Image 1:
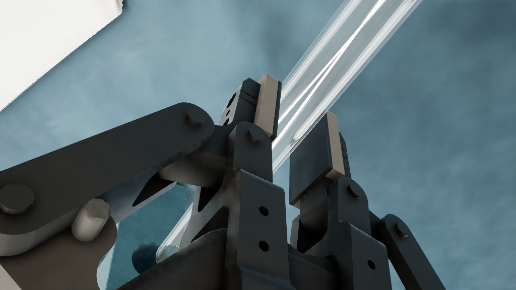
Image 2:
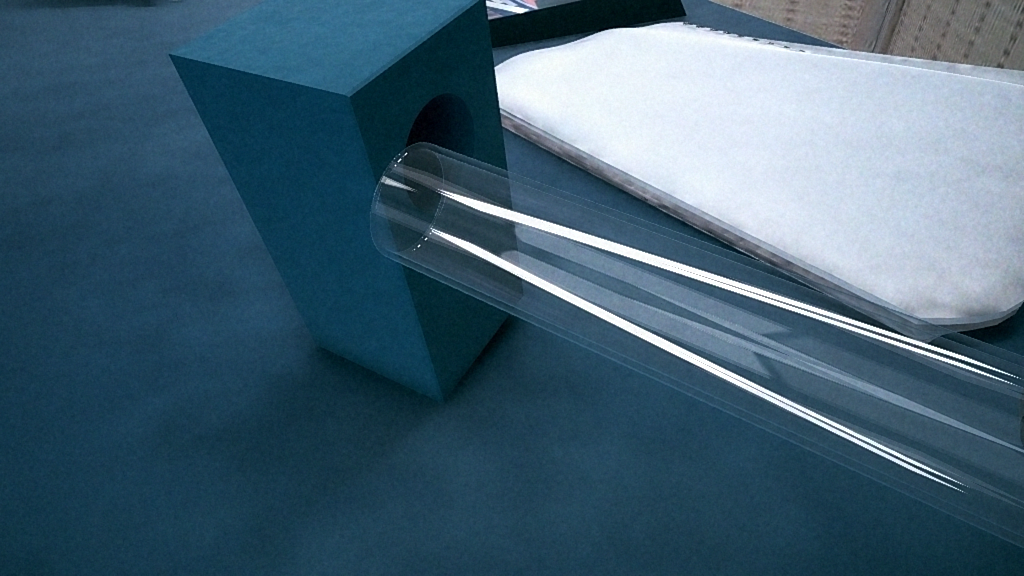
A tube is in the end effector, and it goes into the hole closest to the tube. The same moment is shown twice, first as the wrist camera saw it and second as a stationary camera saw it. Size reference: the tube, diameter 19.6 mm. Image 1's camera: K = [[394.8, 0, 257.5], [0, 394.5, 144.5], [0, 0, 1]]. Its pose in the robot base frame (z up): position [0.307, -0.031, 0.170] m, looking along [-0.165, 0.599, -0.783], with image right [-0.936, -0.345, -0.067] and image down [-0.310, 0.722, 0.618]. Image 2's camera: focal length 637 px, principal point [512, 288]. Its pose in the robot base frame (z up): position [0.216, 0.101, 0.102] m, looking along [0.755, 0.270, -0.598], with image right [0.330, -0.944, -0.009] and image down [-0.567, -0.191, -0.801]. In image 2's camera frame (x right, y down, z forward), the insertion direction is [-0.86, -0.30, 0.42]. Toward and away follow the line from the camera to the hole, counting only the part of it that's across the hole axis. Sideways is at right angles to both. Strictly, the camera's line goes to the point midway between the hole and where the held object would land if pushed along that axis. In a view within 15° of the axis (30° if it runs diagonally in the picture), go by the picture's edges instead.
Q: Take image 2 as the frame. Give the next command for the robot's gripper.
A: Swing the tube's rear end 4° toward the top of the picture, pivoting on its leading end. Move the tube 9 mm toward the top of the picture and 7 mm to the far side. Then push it straight in.
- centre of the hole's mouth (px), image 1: [152, 260]
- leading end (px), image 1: [173, 260]
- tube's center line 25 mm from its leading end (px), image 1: [196, 231]
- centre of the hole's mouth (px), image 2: [441, 154]
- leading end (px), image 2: [409, 200]
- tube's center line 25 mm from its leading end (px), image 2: [543, 255]
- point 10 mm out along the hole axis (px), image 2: [491, 167]
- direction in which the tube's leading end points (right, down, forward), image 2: [-0.85, -0.37, 0.37]
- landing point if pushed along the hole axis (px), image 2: [405, 199]
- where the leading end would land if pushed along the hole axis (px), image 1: [172, 261]
